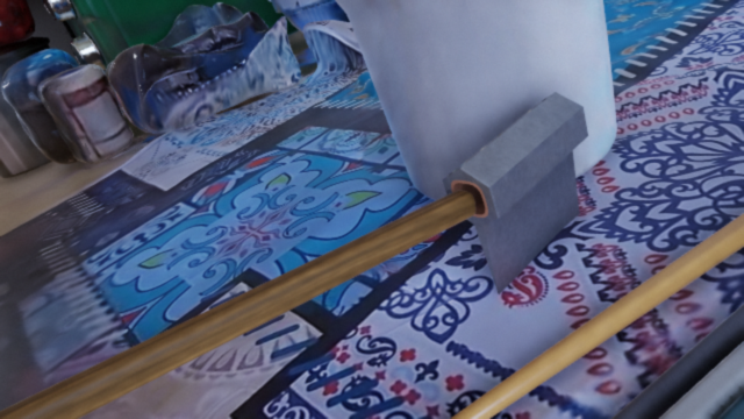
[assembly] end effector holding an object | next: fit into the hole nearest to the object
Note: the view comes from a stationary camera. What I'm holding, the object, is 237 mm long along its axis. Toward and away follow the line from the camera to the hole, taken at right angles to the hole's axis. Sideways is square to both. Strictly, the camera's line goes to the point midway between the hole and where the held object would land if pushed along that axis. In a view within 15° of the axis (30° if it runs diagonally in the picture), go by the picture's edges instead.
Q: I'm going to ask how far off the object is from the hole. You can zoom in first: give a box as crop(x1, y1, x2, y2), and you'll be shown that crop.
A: crop(360, 150, 500, 290)
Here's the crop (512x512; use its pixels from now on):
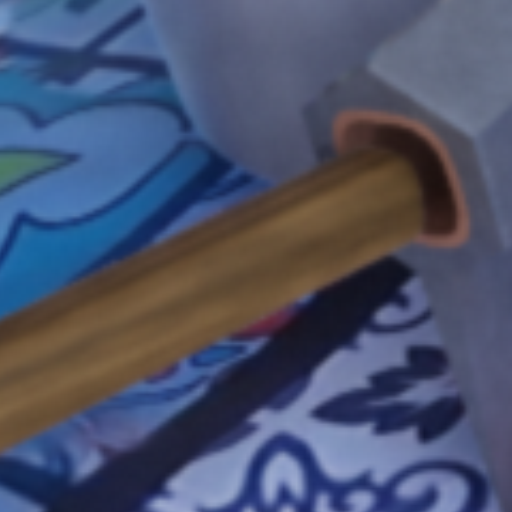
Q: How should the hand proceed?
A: Tilt the object's rear end 11° down in the image, pivoting on its leading end. Then push it straight in.
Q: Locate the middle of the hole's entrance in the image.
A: [399, 178]
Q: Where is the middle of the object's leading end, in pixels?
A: [394, 188]
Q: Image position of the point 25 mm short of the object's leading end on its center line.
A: [120, 325]
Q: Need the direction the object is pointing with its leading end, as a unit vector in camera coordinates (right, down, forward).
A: [0.81, -0.37, 0.45]
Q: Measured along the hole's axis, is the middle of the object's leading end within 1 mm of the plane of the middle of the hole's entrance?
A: yes
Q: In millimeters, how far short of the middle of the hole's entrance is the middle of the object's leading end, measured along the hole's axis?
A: 0.6 mm
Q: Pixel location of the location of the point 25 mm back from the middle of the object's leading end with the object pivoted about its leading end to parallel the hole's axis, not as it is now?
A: [162, 387]
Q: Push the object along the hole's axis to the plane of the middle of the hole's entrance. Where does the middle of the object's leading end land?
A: [399, 184]
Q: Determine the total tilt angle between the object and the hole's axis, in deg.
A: 11°
